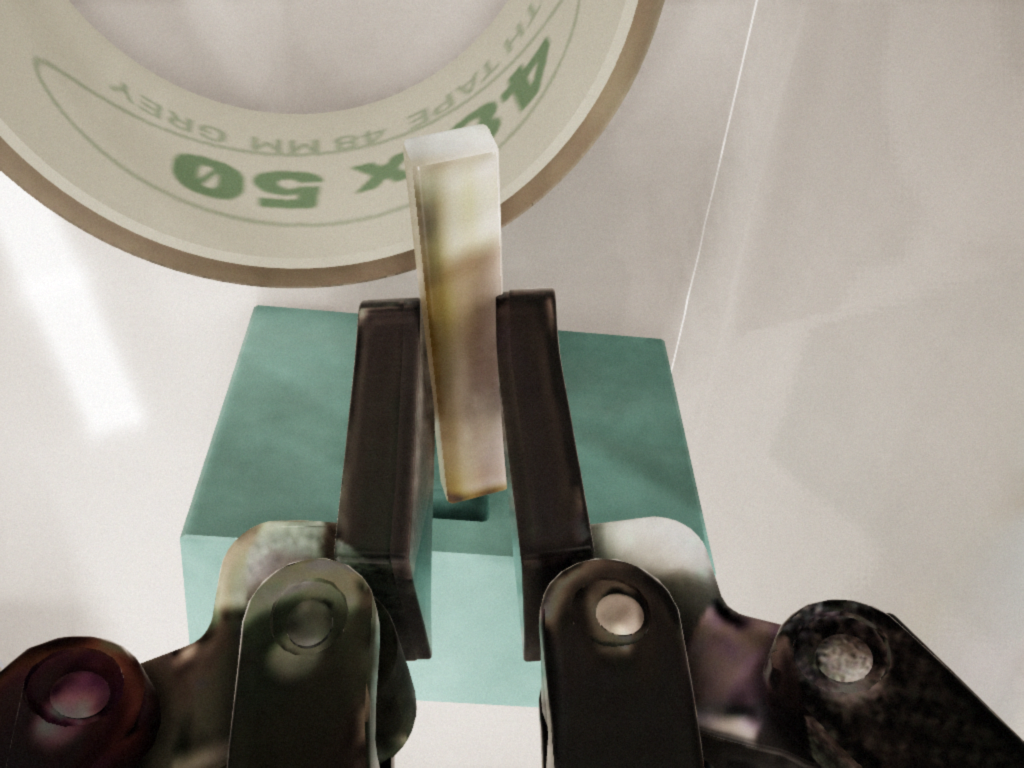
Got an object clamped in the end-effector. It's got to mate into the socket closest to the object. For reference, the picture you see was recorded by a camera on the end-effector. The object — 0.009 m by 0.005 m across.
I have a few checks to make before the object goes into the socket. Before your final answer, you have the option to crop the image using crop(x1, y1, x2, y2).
crop(320, 270, 640, 590)
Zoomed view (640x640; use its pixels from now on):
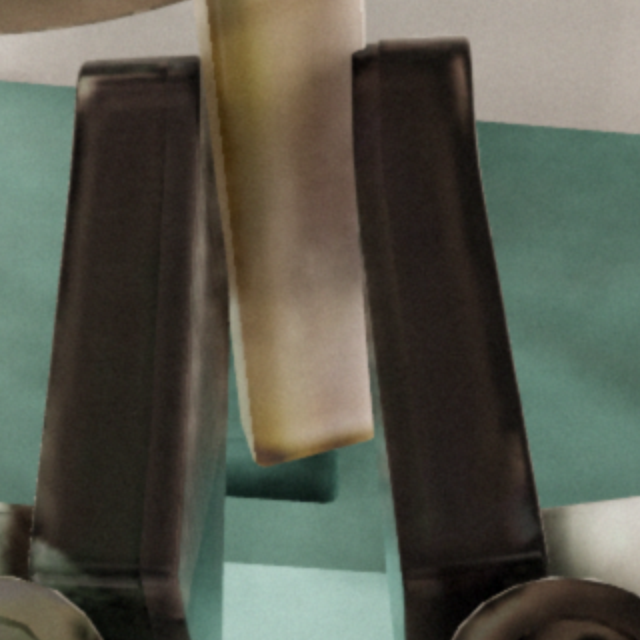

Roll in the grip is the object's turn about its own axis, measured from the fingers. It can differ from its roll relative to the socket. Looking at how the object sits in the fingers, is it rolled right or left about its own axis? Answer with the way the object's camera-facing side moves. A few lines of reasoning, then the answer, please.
Across its leading end, its midline runs from (247,444) to (371,412)
Square in the fingers, that would run from (245,431) to (374,426)
So it's rolled about 15° right
Answer: right

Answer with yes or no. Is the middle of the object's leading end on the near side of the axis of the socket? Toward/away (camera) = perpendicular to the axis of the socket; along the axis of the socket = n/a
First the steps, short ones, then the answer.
Leading end at (309,428), socket at (268,469)
Gap along the axis ≈ 6.7 mm
Pushed straight in, it lands at (301,498)
Its miss has a component of 25.0 px to the near side
Scale that way ≈ 9.47 px/mm
Offset = 25.0 / 9.47 = 2.6 mm
Answer: yes

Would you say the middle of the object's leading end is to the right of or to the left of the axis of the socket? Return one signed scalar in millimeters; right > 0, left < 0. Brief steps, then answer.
Leading end at (309,428), socket at (268,469)
Gap along the axis ≈ 6.7 mm
Pushed straight in, it lands at (301,498)
Its miss has a component of 36.4 px right
Scale that way ≈ 13.86 px/mm
Offset = 36.4 / 13.86 = 2.6 mm
Answer: 2.6

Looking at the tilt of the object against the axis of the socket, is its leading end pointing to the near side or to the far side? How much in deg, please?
far side, 14°

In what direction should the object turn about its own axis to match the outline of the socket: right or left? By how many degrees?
left, 17°

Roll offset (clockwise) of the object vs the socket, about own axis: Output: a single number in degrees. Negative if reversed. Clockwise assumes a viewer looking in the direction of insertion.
-17

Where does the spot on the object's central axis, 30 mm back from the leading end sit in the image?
(288,141)

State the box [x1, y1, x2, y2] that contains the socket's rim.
[194, 435, 339, 504]

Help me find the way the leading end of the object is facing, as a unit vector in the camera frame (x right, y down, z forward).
[0.02, 0.64, 0.77]

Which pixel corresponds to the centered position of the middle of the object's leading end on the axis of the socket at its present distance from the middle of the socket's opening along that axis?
(275,400)

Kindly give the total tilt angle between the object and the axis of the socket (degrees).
16°
